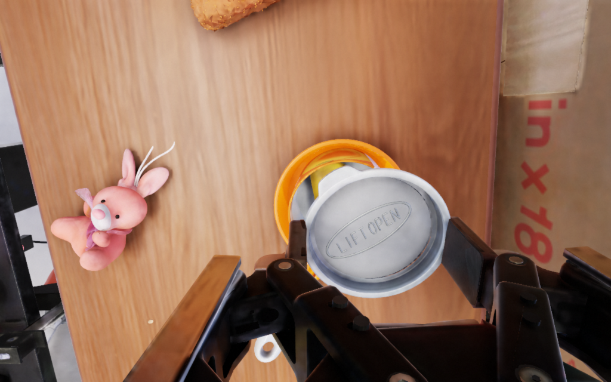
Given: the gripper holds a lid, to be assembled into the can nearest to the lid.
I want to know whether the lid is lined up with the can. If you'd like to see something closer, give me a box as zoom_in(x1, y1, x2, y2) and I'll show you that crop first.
zoom_in(250, 40, 540, 330)
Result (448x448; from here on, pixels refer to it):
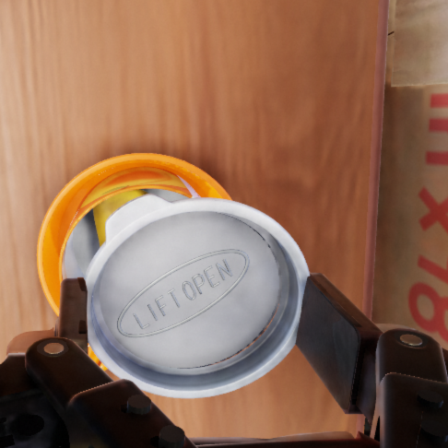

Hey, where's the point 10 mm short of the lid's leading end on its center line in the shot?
[195, 309]

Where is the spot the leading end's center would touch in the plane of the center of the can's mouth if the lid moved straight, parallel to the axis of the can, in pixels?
[177, 259]

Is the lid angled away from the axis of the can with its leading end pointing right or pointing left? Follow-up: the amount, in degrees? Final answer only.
Left, 1°

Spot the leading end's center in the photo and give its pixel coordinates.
[189, 292]

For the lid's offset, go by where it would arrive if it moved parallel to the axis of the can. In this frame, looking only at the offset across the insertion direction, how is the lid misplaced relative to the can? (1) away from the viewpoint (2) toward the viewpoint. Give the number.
2

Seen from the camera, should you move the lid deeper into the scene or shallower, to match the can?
Deeper

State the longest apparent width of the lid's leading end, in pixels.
201 px

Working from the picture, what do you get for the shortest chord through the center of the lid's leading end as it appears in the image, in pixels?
171 px

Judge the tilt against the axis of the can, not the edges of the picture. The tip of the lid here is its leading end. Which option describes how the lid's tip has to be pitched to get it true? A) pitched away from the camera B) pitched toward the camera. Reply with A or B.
A

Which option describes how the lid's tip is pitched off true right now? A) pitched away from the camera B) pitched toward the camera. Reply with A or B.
B

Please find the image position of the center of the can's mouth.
[146, 271]

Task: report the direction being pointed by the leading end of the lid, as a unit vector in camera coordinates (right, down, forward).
[-0.01, -0.40, 0.92]

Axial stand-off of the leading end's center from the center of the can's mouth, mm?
34.8 mm
